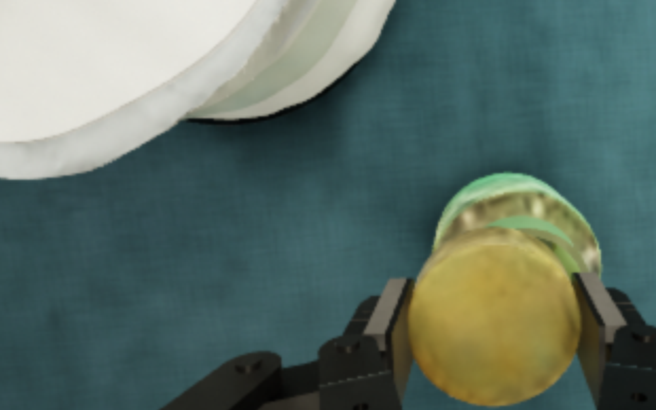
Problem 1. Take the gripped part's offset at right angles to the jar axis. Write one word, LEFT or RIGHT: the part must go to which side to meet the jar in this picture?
RIGHT

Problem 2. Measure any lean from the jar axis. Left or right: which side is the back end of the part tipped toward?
Left

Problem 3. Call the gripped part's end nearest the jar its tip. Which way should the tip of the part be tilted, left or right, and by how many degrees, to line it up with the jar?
Left, 4 degrees
